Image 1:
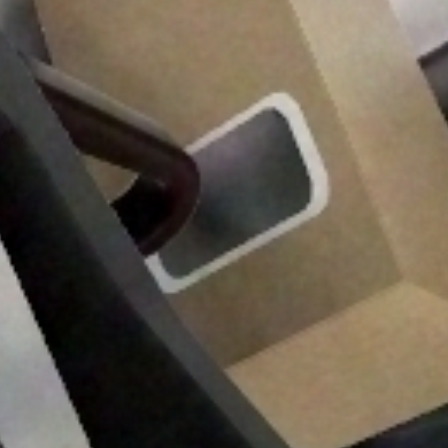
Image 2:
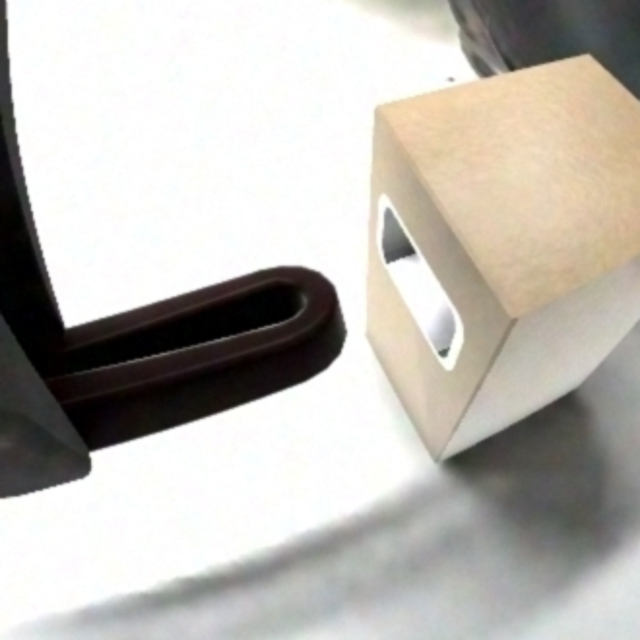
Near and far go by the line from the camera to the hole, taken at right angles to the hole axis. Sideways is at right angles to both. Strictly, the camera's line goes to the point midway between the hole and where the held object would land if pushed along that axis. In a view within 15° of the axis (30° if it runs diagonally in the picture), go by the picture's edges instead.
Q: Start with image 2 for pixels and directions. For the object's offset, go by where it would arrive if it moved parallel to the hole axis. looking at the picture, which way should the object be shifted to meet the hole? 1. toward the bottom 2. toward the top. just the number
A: 1
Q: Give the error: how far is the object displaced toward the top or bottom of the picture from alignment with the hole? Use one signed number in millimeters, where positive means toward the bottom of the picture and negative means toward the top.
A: -1.3 mm
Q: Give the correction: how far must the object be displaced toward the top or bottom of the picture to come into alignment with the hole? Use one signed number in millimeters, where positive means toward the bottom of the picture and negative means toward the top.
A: +1.3 mm
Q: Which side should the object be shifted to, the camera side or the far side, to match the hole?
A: The far side, 5.9 mm.
